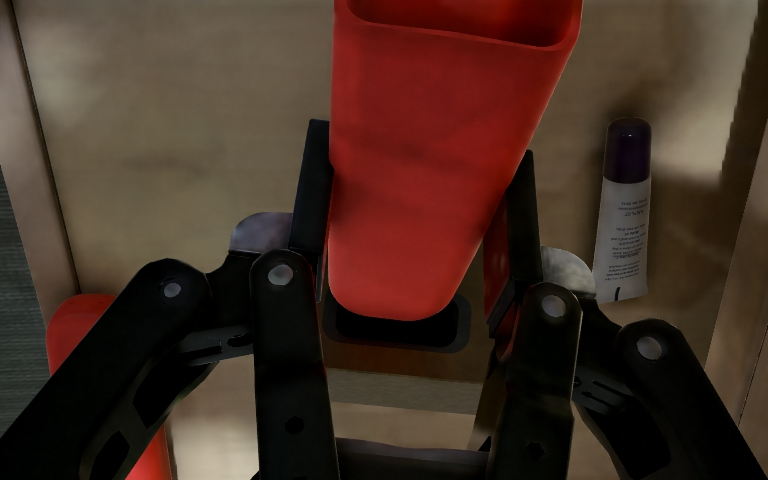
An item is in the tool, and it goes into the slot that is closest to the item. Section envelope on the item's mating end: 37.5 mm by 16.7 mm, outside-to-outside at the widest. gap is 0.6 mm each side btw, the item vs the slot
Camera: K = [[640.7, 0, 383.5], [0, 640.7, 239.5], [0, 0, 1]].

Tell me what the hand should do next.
Shift the item 4.8 mm right and 2.0 mm to the near side. Then guide it straight in.
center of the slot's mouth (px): [398, 316]
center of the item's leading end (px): [386, 300]
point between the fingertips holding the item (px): [416, 159]
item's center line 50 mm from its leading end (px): [410, 201]
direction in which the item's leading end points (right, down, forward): [-0.11, 0.56, 0.82]
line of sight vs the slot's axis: 29 degrees
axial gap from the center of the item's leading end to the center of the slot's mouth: 4.7 mm
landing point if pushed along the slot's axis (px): [384, 307]
